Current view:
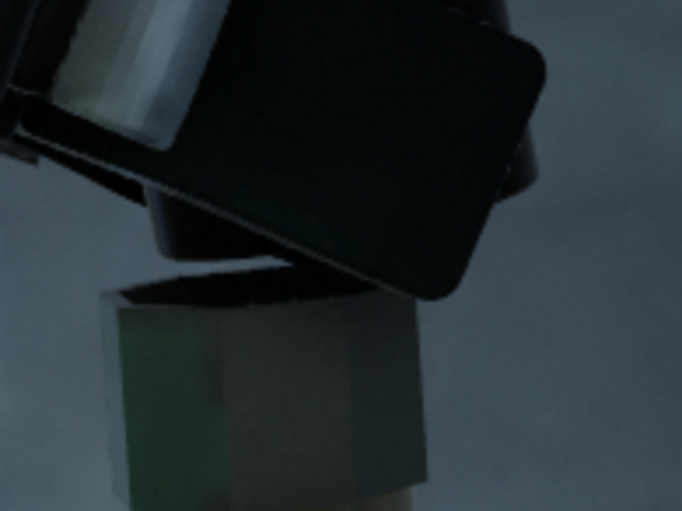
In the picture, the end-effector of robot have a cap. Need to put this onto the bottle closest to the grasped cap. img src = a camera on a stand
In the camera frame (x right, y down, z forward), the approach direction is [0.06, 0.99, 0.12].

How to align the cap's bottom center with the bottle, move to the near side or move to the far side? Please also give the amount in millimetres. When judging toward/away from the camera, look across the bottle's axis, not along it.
Unclear from this view: somewhere between 5.0 mm to the near side and 6.0 mm to the far side. I'd look again from closer, or from another side.

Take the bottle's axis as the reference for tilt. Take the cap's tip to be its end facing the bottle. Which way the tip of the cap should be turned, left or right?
It should be turned to the left.

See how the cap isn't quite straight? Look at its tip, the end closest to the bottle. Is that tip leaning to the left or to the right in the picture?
Right
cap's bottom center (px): [349, 219]
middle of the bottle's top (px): [255, 285]
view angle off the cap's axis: 83°
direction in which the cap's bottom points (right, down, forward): [0.18, 0.97, 0.14]
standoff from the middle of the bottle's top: 4.7 mm
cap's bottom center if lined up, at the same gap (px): [251, 226]
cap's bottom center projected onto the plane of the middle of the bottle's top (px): [353, 277]
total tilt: 7°
